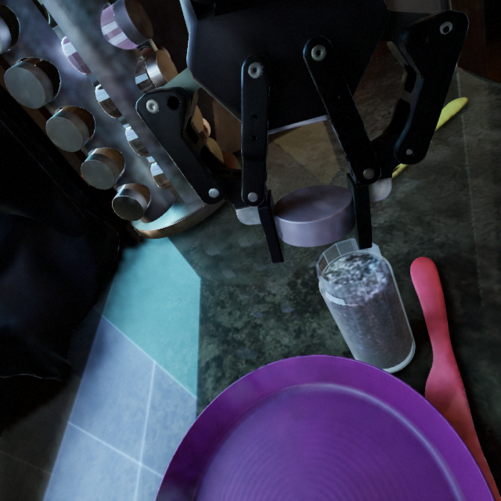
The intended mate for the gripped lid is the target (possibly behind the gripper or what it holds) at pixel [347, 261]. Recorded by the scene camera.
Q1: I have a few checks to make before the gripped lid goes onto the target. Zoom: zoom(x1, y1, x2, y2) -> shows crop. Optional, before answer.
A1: zoom(250, 180, 400, 330)
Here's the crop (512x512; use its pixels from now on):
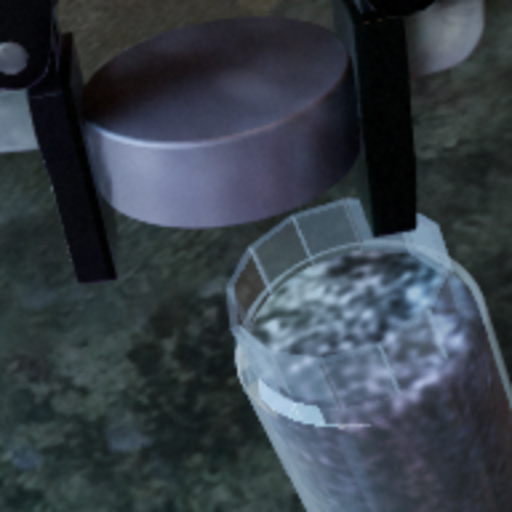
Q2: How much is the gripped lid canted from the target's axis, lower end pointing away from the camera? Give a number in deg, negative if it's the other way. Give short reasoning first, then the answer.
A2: Lower end at (226, 155)
10 mm back along its center line: (216, 102)
If it were straight, that would be at (205, 109)
The difference has a component of 4.0 px away from the camera
At about 3.54 px/mm, that's 4.0 / 3.54 = 1.1 mm
Its top leans asin(1.1 / 10) = 6° that way, so its lower end points toward the camera
Final answer: -6
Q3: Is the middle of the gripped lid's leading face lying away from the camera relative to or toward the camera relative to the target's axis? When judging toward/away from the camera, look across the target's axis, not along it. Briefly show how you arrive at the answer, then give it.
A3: Lower end at (226, 155), target at (333, 276)
Gap along the axis ≈ 21.3 mm
Pushed straight on, it lands at (266, 245)
Its miss has a component of 53.5 px away from the camera
Scale that way ≈ 4.01 px/mm
Offset = 53.5 / 4.01 = 13.3 mm
Final answer: Away
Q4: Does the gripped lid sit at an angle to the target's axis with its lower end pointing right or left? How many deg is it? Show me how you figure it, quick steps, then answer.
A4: Lower end at (226, 155)
10 mm back along its center line: (216, 102)
If it were straight, that would be at (205, 109)
The difference has a component of 13.4 px right
At about 6.4 px/mm, that's 13.4 / 6.4 = 2.1 mm
Its top leans asin(2.1 / 10) = 12° that way, so its lower end points left
Final answer: 12 degrees left
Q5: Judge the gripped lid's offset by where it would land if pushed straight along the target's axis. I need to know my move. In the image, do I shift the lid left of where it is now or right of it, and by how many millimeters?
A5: Right of it, 8.1 mm
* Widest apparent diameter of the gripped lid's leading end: 266 px
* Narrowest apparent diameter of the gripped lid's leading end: 130 px
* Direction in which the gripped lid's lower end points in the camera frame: [0.24, 0.82, 0.51]
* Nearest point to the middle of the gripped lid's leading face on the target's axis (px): (294, 182)
